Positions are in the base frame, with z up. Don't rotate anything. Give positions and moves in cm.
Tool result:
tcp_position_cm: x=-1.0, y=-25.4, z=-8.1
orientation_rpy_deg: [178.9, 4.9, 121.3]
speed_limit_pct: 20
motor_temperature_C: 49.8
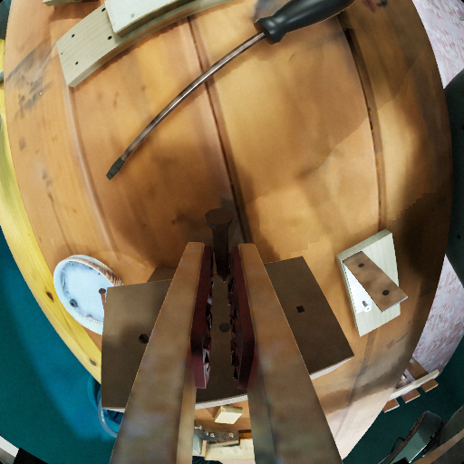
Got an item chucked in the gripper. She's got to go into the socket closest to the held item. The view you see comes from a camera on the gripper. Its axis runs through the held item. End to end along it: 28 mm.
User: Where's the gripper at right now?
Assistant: x=-1.0, y=-25.4, z=-8.1

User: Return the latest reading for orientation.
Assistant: [178.9, 4.9, 121.3]
